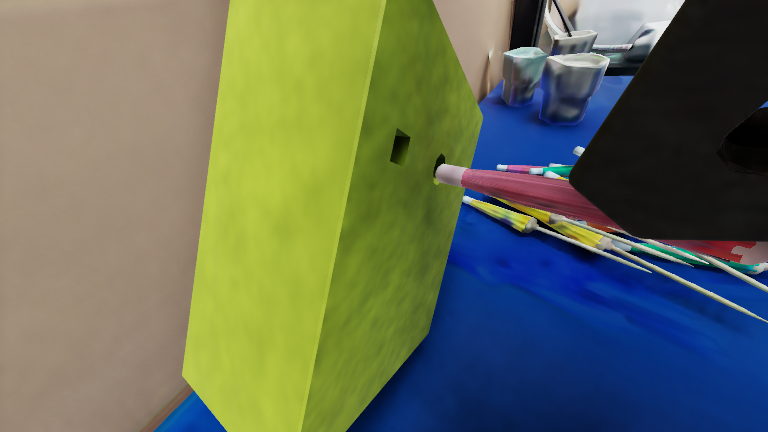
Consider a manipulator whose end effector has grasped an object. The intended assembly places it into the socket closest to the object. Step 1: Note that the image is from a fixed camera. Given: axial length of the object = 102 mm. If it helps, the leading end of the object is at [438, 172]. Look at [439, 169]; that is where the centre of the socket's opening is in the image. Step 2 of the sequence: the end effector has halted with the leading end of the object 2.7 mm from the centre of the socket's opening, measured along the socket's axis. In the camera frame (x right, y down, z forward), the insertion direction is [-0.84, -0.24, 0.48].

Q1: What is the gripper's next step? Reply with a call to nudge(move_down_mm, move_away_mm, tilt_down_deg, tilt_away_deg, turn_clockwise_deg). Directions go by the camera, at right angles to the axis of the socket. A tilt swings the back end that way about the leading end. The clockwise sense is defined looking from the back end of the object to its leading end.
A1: nudge(-0.9, 8.2, -2, 12, 0)

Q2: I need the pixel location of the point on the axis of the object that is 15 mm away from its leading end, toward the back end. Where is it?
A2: [492, 183]

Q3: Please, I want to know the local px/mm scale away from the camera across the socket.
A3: 1.1

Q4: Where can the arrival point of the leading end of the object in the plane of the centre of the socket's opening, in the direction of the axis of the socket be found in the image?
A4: [429, 171]

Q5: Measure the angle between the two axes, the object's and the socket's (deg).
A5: 12
